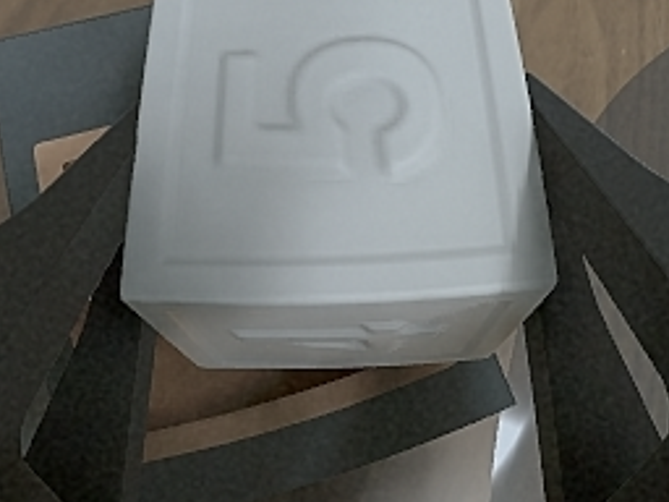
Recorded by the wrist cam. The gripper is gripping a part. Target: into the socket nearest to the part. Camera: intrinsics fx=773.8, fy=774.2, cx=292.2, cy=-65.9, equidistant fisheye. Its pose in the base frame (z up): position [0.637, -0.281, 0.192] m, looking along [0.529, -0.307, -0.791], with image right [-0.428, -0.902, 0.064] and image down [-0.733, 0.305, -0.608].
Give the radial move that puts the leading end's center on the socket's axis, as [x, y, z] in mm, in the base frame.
[5.8, 18.9, 0.0]
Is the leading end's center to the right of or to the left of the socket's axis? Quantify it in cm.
right, 1.96 cm
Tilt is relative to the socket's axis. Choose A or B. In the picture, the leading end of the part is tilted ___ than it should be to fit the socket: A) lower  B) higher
A
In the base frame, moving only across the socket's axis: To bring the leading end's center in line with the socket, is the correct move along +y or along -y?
+y
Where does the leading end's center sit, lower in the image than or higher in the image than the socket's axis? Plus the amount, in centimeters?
higher, 0.29 cm
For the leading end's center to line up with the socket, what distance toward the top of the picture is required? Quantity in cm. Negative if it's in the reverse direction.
-0.29
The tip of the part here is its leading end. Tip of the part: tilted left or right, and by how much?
Right by 8°
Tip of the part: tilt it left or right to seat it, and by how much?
Left by 8°
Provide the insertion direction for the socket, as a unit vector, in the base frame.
[0.00, 0.00, -1.00]
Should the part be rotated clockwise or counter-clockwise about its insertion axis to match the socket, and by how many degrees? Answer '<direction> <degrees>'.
counter-clockwise 18
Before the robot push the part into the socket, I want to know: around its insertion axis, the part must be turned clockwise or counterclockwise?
Counterclockwise
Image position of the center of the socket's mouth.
(233, 259)
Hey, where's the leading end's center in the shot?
(340, 234)
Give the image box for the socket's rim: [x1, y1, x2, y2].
[59, 94, 425, 438]
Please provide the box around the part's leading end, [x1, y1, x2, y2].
[197, 107, 490, 368]
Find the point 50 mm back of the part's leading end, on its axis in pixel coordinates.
(333, 111)
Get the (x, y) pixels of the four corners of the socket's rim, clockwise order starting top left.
(59, 161), (325, 94), (425, 349), (127, 438)
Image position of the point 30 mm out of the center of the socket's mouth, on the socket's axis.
(232, 215)
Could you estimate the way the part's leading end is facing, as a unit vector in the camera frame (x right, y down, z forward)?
[0.07, 0.65, 0.75]
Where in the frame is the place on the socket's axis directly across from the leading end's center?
(233, 247)
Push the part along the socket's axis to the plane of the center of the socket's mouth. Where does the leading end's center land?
(334, 246)
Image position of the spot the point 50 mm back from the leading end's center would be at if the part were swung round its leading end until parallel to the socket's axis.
(387, 130)
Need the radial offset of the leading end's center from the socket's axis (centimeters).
1.98 cm
